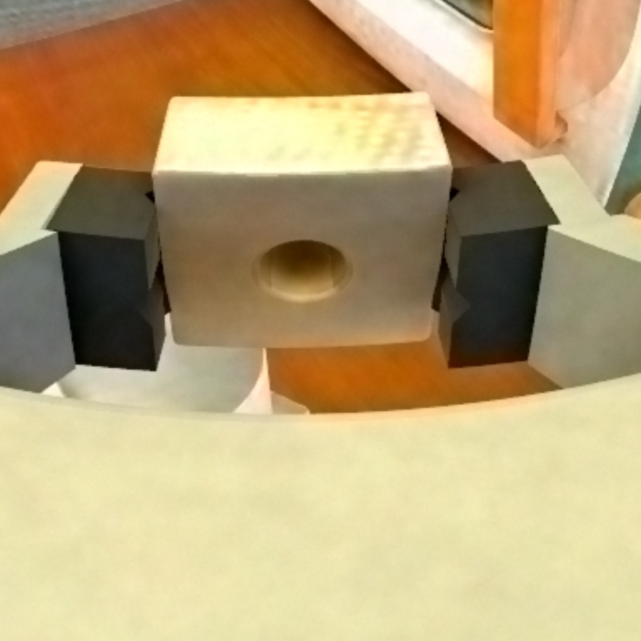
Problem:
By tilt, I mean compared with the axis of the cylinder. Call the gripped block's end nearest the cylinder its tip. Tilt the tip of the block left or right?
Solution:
Right

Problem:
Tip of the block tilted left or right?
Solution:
Left

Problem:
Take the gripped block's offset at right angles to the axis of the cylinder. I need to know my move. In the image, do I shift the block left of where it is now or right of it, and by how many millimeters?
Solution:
Left of it, 19 mm

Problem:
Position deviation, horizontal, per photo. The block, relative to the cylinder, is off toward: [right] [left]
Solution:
Right

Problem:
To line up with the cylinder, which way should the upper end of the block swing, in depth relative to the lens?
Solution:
Toward the lens

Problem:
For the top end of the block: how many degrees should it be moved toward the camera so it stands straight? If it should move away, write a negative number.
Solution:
+8°

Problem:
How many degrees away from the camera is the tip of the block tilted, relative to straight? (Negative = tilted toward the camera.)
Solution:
-8°

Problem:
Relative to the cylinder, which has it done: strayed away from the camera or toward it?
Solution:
toward

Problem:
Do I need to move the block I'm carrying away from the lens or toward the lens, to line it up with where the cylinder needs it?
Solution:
I need to move it away from the lens.

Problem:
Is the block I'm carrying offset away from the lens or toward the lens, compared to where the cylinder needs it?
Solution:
It's offset toward the lens.
